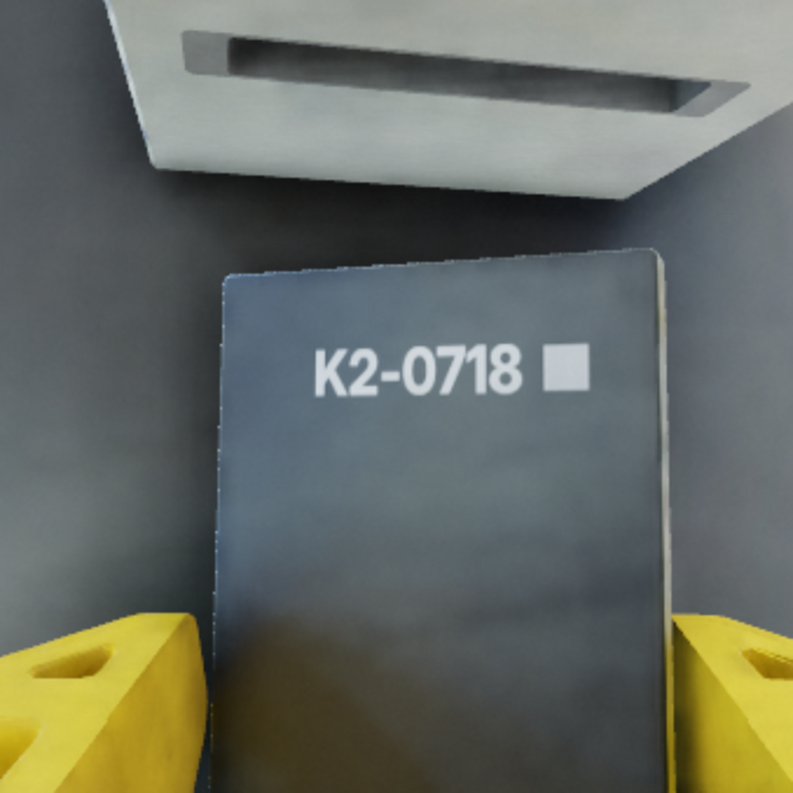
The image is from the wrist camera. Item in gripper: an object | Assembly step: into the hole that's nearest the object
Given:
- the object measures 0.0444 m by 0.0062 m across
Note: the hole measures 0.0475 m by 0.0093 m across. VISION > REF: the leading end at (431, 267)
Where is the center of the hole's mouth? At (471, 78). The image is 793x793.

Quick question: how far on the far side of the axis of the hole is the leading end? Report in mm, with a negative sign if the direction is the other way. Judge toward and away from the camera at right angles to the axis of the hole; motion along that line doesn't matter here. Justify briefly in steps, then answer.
Leading end at (431, 267), hole at (471, 78)
Gap along the axis ≈ 18.7 mm
Pushed straight in, it lands at (434, 83)
Its miss has a component of 5.2 px to the far side
Scale that way ≈ 3.64 px/mm
Offset = 5.2 / 3.64 = 1.4 mm
Answer: 1.4
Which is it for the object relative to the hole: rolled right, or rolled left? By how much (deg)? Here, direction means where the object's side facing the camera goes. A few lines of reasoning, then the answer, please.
Across its leading end, its midline runs from (236, 279) to (661, 252)
Matched to the hole, that would run from (200, 257) to (641, 276)
So it's rolled about 32° left
Answer: Left, 32 degrees
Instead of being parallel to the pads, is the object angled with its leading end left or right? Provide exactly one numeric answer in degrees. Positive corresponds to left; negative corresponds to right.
0
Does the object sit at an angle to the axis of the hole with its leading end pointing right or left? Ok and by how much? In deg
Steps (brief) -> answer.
Leading end at (431, 267)
30 mm back along its center line: (429, 576)
If it were straight, that would be at (427, 576)
The difference has a component of 2.8 px right
At about 10.44 px/mm, that's 2.8 / 10.44 = 0.3 mm
Its tail end leans asin(0.3 / 30) = 1° that way, so its leading end points left
Answer: Left, 1 degree
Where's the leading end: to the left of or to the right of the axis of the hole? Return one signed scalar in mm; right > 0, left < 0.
-3.7
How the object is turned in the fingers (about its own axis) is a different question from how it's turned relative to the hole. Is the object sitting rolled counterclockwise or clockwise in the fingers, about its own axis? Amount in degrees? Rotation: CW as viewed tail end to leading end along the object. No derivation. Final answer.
Counterclockwise, 21 degrees
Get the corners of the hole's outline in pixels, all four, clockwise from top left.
(226, 36), (715, 82), (673, 112), (226, 74)
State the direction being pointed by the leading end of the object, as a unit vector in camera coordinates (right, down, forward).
[0.01, -0.99, 0.11]
